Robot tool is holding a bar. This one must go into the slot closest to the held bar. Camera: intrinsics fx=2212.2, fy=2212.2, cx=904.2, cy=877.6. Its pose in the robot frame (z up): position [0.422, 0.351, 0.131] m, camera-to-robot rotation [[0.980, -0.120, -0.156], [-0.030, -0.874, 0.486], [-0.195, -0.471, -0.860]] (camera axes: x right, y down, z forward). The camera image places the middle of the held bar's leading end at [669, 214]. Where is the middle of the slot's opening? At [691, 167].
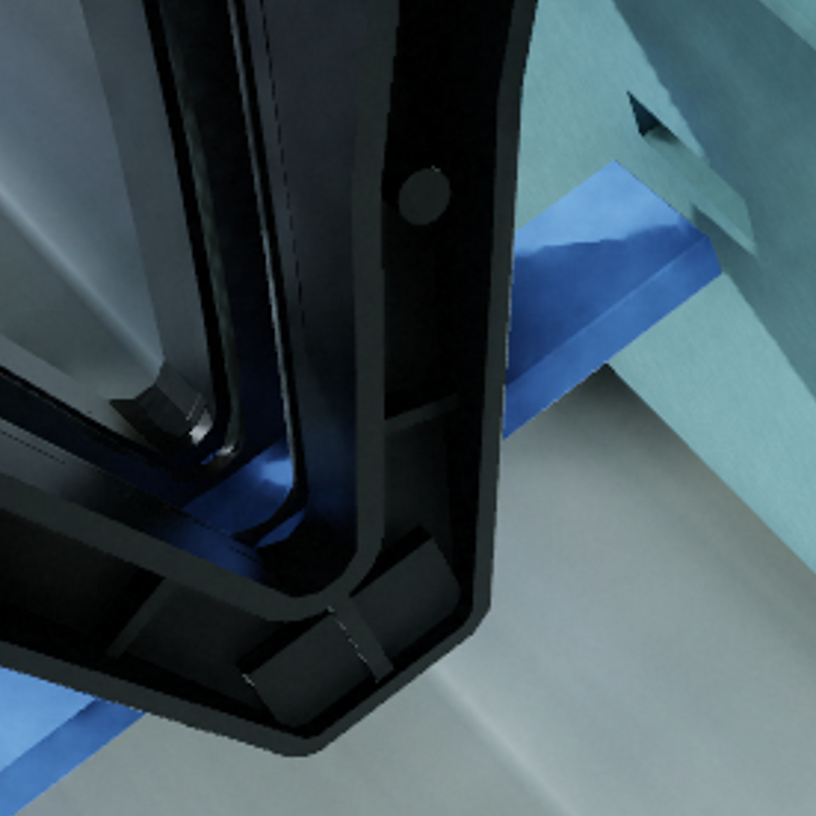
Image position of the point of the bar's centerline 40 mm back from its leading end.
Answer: [81, 649]
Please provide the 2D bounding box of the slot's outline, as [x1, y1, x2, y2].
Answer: [626, 89, 755, 245]
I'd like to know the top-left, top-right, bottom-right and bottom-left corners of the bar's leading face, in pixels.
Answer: [614, 157], [711, 233], [726, 273], [630, 197]
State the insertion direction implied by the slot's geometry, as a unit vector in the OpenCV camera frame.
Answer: [0.76, -0.63, 0.17]
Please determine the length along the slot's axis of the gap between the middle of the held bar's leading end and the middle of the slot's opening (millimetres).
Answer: 2 mm
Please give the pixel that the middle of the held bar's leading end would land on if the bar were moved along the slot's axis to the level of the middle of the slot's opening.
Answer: [697, 193]
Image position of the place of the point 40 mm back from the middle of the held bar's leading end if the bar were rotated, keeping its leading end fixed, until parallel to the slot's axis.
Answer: [84, 651]
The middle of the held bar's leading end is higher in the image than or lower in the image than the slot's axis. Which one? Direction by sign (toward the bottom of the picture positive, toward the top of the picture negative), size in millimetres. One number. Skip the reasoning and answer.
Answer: 1
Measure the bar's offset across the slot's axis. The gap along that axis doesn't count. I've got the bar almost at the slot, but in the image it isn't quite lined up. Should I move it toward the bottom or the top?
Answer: top
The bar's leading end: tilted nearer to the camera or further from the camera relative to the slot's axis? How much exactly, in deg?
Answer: Further, 1°
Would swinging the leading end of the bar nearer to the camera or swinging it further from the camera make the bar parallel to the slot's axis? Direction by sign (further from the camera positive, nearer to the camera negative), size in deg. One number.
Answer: -1
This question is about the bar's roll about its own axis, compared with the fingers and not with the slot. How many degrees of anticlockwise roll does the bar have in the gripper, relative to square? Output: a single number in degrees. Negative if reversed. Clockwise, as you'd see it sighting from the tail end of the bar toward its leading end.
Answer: 0
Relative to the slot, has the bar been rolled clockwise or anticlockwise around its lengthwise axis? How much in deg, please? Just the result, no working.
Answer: Anticlockwise, 11°
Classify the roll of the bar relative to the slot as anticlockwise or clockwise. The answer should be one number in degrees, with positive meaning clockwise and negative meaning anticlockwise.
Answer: -11
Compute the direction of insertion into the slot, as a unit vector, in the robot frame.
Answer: [0.79, 0.61, 0.00]
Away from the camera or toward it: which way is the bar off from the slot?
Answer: away
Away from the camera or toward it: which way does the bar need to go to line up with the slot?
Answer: toward
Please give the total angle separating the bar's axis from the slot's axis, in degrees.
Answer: 1°
